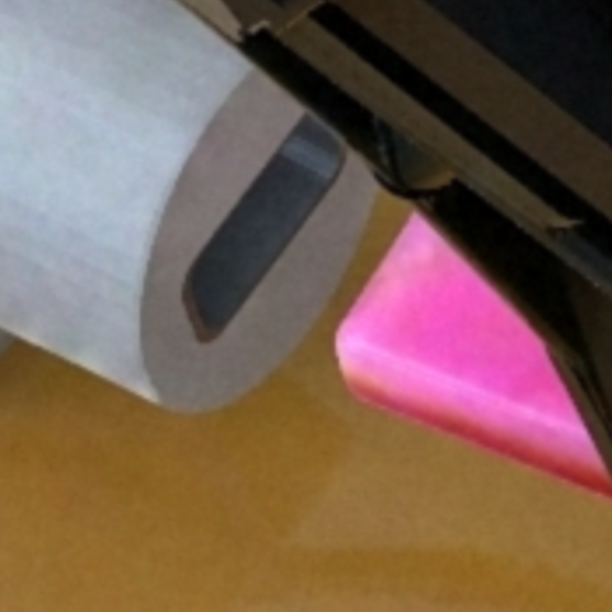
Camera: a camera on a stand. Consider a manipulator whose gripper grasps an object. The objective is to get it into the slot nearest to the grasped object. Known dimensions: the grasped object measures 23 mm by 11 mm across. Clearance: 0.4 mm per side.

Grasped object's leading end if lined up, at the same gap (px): [400, 283]
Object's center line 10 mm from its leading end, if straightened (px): [471, 318]
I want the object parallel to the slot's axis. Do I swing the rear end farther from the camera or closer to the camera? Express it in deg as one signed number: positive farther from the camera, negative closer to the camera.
-3.8
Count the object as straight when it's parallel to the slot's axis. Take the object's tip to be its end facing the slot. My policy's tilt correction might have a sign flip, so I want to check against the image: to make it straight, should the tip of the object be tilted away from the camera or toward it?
The tip should be tilted away from the camera.
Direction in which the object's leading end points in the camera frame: [-0.84, -0.34, 0.42]
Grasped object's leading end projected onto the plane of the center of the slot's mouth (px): [251, 214]
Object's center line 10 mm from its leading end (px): [476, 314]
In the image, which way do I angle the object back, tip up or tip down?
Tip up
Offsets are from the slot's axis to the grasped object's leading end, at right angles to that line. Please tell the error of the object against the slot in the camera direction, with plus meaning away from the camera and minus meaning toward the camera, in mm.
-3 mm
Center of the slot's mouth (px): [265, 219]
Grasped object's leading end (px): [387, 279]
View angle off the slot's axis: 62.7 deg
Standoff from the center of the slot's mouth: 16 mm
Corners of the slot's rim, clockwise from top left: [321, 96], [345, 162], [210, 343], [184, 277]
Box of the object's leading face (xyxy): [322, 163, 450, 395]
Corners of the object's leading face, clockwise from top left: [435, 163], [450, 221], [338, 395], [322, 337]
